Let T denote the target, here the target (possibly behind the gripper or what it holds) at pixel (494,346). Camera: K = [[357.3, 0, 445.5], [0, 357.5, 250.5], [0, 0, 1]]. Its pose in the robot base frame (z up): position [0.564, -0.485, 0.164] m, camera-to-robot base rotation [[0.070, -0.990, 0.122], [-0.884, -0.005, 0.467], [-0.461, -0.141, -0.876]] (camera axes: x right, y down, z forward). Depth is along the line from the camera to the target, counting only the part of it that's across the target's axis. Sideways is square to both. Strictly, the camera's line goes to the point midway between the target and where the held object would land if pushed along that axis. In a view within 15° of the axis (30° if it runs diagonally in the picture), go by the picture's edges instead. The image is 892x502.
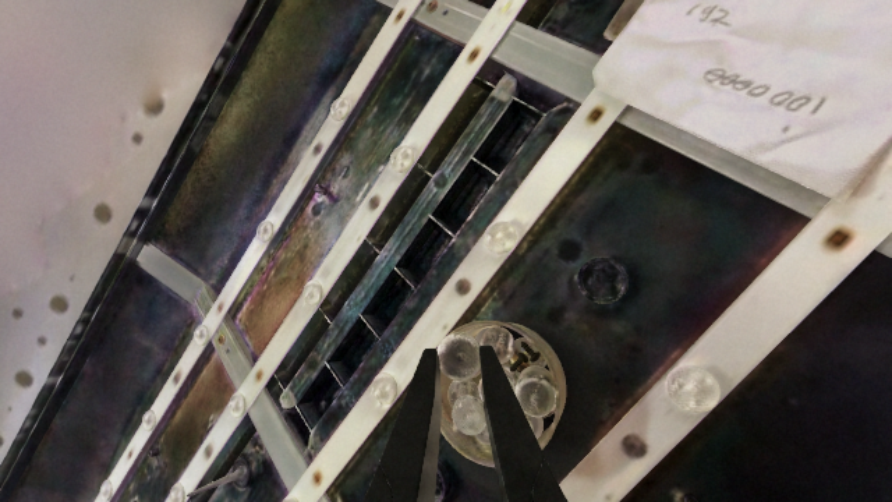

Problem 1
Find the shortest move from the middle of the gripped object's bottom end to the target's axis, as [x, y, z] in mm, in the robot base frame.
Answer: [0.1, 0.2, 0.0]
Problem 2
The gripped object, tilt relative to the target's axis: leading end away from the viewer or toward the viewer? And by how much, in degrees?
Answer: away, 24°
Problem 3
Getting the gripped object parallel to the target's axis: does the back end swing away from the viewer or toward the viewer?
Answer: away
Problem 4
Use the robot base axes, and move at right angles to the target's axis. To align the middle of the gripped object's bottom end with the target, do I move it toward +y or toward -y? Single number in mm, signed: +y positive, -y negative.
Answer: 0.2
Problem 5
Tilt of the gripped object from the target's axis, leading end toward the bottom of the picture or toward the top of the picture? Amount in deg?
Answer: up, 6°
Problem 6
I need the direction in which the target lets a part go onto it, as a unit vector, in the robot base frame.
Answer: [0.00, 0.00, -1.00]
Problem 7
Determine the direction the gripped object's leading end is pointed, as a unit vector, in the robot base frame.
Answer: [-0.04, 0.41, -0.91]
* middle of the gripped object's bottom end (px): [459, 355]
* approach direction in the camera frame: [0.46, 0.14, 0.88]
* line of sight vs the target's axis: 21°
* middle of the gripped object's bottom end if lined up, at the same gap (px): [459, 355]
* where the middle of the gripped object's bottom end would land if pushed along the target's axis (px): [494, 346]
